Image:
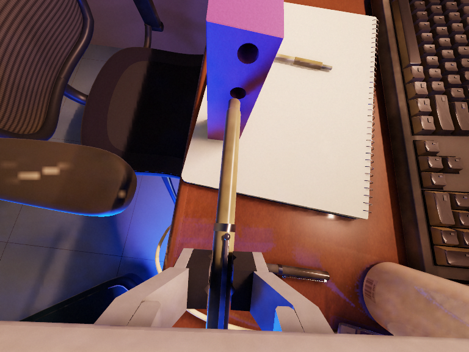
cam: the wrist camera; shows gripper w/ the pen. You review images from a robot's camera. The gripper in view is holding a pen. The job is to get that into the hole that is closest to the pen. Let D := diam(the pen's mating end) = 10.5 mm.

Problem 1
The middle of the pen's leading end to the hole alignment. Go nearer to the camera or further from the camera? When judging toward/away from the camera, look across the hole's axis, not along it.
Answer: Nearer

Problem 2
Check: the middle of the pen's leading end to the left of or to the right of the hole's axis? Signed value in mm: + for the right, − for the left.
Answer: -2.4

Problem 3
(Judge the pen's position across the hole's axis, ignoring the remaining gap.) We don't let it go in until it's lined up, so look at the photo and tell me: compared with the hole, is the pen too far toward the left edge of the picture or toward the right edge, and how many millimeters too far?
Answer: Toward the left edge, 2.4 mm

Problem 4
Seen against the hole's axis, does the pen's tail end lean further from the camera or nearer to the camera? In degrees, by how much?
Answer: 7 degrees nearer
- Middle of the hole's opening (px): (238, 93)
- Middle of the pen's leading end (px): (234, 102)
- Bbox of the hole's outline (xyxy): [229, 87, 246, 99]
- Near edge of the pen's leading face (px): (234, 97)
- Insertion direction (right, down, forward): [0.06, -0.97, 0.22]
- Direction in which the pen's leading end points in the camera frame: [0.06, -0.94, 0.34]
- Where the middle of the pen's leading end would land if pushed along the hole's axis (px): (234, 97)
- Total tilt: 7 degrees
